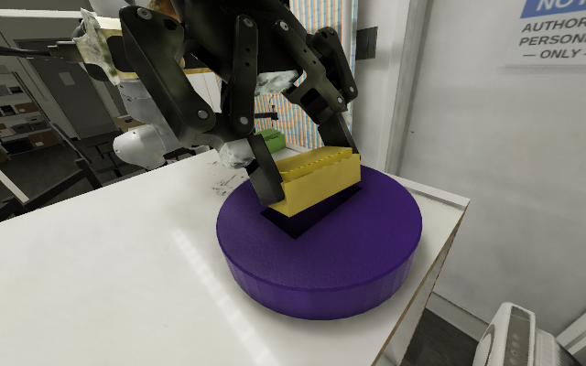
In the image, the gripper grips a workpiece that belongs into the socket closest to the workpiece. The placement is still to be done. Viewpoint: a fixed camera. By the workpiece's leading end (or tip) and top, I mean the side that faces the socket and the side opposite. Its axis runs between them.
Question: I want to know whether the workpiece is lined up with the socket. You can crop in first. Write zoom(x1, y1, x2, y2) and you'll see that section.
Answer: zoom(200, 120, 410, 330)
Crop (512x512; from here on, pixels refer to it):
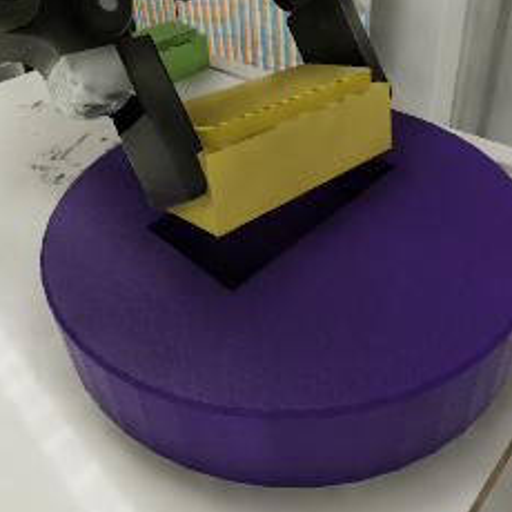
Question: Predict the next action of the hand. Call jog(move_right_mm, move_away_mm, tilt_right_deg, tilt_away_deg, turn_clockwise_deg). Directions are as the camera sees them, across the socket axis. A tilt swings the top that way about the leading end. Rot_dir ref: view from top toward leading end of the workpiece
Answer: jog(0.2, -0.5, 3, -11, -3)
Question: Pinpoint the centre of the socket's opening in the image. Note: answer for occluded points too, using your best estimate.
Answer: [276, 195]
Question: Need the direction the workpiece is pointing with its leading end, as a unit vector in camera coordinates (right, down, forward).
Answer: [0.14, 0.93, 0.34]
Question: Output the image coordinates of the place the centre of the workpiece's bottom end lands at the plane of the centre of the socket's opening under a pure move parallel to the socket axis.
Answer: [275, 194]
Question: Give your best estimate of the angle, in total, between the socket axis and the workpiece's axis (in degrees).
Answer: 11 degrees
